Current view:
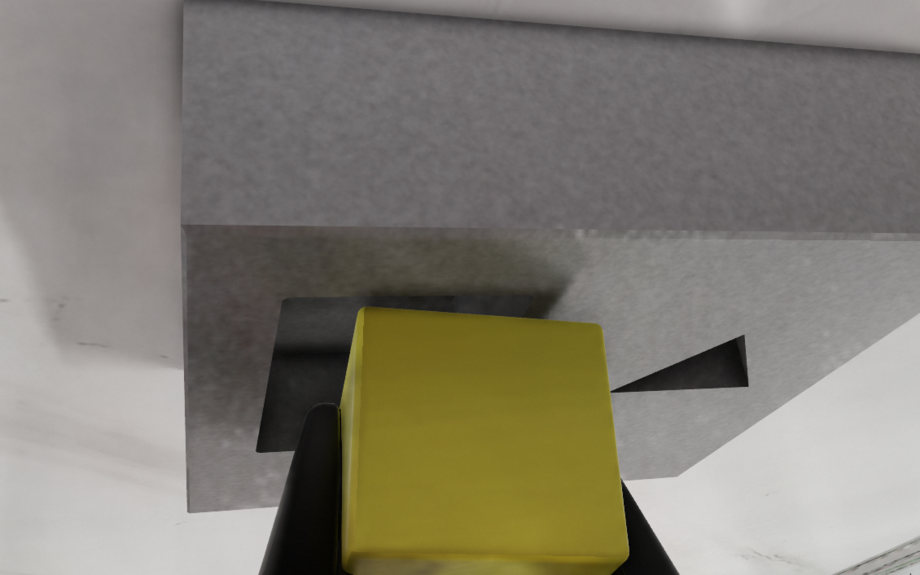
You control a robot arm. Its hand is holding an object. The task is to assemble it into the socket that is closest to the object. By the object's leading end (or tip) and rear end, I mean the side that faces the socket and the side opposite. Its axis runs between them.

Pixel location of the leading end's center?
(443, 414)
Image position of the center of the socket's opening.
(376, 385)
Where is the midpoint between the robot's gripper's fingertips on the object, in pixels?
(444, 443)
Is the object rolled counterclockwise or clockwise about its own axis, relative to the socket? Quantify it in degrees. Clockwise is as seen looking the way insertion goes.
counterclockwise, 2°
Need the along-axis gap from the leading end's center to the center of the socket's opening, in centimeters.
0.54 cm
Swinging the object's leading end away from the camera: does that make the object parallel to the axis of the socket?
no
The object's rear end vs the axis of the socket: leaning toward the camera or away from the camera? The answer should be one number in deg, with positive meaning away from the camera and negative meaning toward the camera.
-7
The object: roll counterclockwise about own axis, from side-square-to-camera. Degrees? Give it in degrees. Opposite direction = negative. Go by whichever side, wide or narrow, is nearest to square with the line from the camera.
-10
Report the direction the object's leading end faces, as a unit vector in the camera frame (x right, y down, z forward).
[-0.05, -0.82, 0.56]
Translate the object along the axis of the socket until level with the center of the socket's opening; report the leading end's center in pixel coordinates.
(439, 378)
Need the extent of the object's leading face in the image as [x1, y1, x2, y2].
[323, 302, 604, 491]
